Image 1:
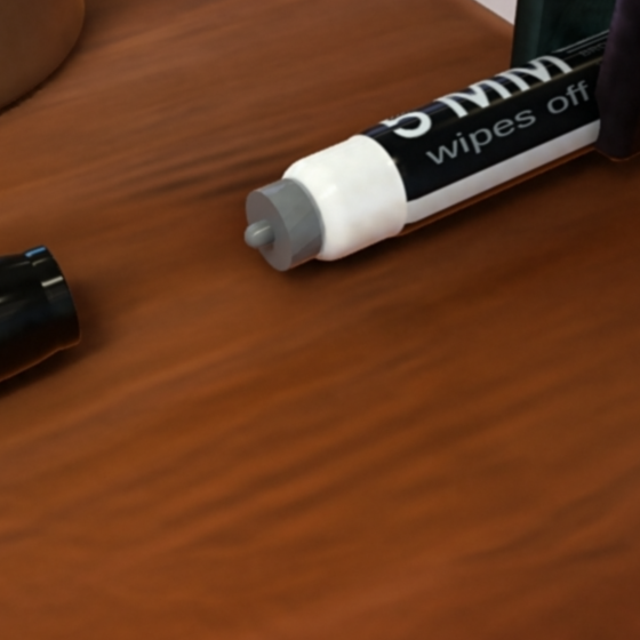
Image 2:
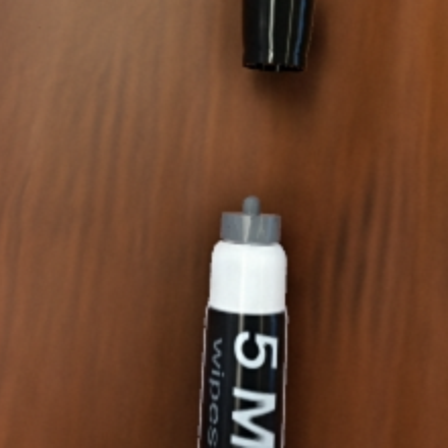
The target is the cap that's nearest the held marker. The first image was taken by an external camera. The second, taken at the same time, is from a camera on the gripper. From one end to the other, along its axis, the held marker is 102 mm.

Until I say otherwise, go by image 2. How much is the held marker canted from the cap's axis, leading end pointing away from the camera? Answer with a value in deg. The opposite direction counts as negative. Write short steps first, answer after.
If it were straight, the held marker would be seen about 94° from end-on
It's seen about 92° from end-on
Its tail end leans 94 - 92 = 2° closer to the camera, so its leading end points farther from the camera
=> 2
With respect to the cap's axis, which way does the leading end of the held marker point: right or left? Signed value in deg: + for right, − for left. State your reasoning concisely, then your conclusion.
Leading end at (252, 196)
30 mm back along its center line: (245, 341)
If it were straight, that would be at (243, 340)
The difference has a component of 2.7 px right
At about 4.67 px/mm, that's 2.7 / 4.67 = 0.6 mm
Its tail end leans asin(0.6 / 30) = 1° that way, so its leading end points left
=> -1
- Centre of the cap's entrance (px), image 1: (60, 293)
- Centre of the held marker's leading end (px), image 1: (245, 240)
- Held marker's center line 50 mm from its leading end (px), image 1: (510, 127)
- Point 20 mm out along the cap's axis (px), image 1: (182, 248)
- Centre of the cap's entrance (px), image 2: (274, 68)
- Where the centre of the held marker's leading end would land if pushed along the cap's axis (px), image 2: (260, 67)
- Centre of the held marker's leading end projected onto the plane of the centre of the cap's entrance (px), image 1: (68, 307)
